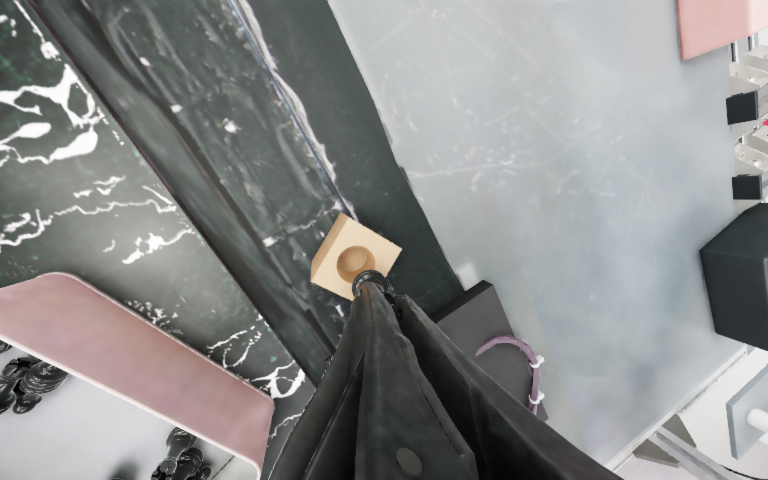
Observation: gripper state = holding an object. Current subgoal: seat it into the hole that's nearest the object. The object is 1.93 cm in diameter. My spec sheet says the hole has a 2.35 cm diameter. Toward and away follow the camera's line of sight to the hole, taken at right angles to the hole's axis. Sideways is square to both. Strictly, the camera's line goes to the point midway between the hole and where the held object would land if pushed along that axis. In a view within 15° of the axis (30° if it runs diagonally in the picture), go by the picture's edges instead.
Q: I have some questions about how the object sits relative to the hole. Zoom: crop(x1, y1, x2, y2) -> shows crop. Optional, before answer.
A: crop(320, 230, 420, 330)
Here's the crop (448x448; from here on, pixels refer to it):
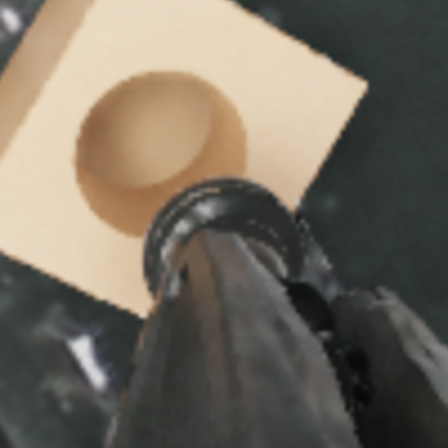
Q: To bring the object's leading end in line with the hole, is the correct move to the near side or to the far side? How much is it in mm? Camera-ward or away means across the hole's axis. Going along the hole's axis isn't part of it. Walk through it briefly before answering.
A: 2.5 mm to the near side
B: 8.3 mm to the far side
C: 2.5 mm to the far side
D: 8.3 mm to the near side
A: Leading end at [219, 251], hole at [162, 156]
Gap along the axis ≈ 17.7 mm
Pushed straight in, it lands at [193, 206]
Its miss has a component of 58.5 px to the far side
Scale that way ≈ 7.01 px/mm
Offset = 58.5 / 7.01 = 8.3 mm
Answer: D
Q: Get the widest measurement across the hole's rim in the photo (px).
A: 177 px
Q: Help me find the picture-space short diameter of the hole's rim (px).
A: 166 px
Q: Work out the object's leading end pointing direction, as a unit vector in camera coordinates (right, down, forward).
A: [-0.27, -0.17, 0.95]
